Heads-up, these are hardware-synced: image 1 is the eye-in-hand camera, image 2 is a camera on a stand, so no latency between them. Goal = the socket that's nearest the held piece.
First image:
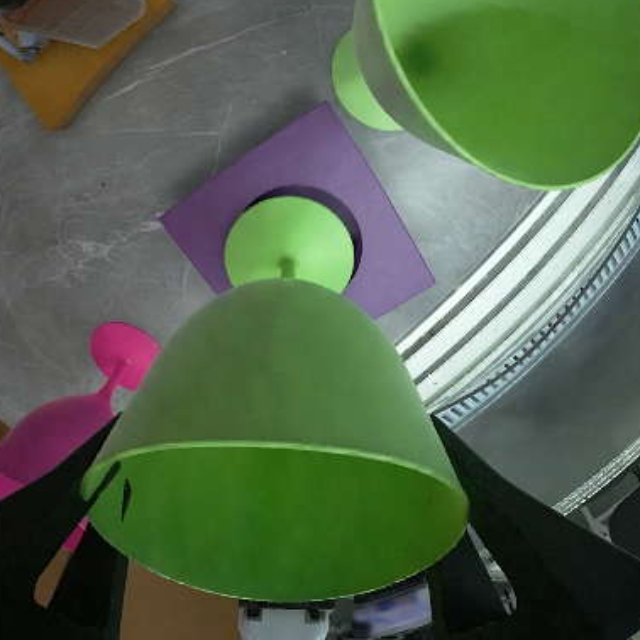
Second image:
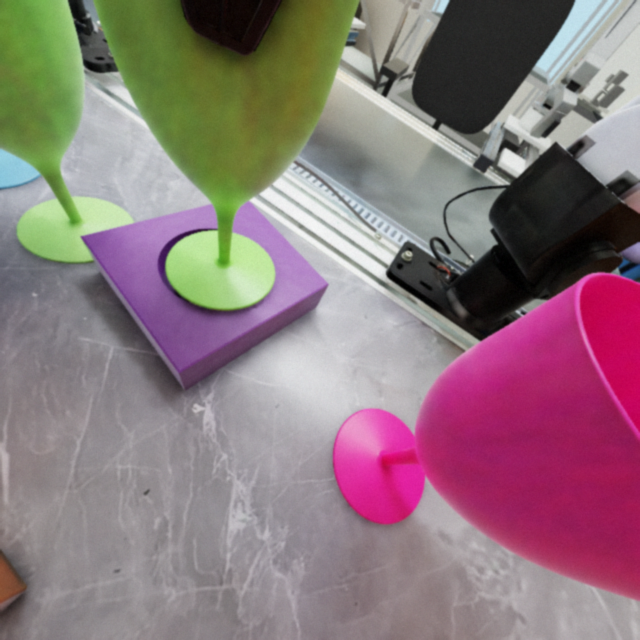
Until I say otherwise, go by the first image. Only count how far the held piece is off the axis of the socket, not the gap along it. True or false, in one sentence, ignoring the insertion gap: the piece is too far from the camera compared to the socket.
True, it is too far from the camera.

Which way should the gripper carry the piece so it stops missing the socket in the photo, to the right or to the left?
It should carry it to the right.
